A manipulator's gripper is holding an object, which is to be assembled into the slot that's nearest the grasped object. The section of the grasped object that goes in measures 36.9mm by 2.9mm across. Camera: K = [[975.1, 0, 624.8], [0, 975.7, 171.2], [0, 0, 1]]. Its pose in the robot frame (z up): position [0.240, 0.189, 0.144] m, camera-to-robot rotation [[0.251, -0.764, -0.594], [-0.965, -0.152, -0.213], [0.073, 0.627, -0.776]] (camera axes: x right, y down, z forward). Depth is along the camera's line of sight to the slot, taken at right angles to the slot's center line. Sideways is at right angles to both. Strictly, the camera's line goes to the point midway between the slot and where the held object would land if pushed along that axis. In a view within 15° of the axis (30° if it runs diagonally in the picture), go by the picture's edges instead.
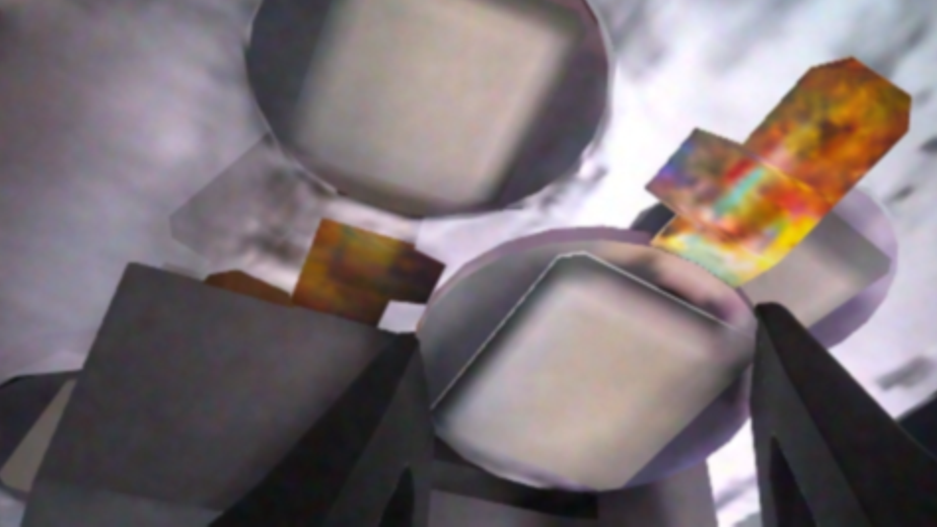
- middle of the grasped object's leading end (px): [503, 470]
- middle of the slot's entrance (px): [467, 481]
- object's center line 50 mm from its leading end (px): [740, 209]
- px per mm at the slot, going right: 7.7
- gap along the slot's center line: 5.9 mm
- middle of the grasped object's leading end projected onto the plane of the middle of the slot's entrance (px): [484, 494]
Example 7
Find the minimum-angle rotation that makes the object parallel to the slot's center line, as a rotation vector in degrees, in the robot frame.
[0, -1, 5]
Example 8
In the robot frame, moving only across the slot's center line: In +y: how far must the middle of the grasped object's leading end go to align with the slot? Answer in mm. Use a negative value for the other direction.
2.4
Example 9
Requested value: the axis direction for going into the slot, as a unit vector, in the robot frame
[-0.97, 0.24, 0.00]
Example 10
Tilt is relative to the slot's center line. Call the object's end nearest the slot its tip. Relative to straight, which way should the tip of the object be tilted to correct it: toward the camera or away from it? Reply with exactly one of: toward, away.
away
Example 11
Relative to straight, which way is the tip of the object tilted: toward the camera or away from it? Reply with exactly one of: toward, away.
toward
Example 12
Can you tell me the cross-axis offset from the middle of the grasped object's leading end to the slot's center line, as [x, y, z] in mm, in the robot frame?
[0.6, 2.4, -1.3]
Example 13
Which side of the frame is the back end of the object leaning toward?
Right
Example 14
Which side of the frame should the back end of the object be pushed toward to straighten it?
Left
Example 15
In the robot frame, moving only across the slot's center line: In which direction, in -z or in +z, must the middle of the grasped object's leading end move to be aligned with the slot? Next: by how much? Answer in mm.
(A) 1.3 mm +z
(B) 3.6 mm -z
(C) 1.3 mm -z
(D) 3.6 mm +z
C
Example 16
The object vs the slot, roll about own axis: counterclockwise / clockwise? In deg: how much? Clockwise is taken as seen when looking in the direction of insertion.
clockwise, 5 deg
